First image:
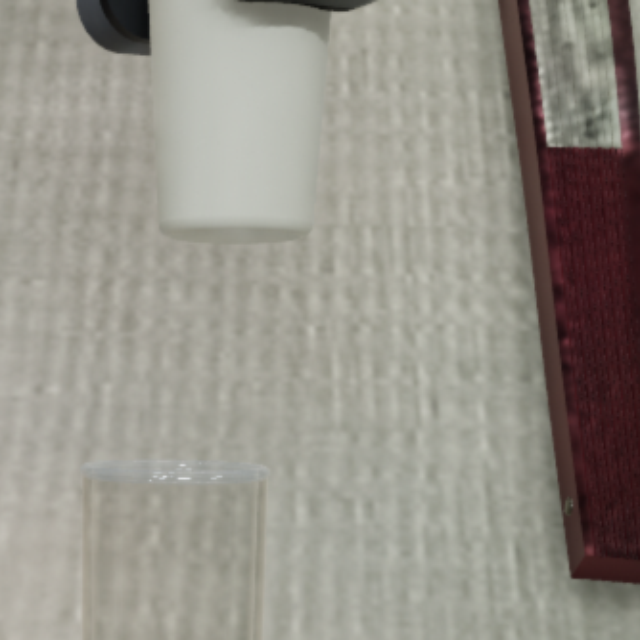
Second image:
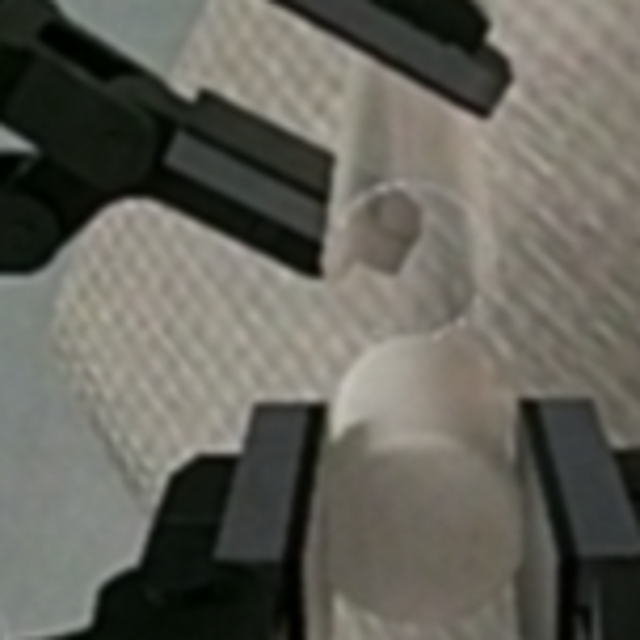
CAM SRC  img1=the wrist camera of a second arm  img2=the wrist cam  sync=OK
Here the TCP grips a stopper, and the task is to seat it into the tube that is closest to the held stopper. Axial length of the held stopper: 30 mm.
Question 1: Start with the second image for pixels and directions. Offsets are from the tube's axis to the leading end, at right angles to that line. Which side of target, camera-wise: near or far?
Far.
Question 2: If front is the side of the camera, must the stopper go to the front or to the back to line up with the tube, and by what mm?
To the front, 7.2 mm.
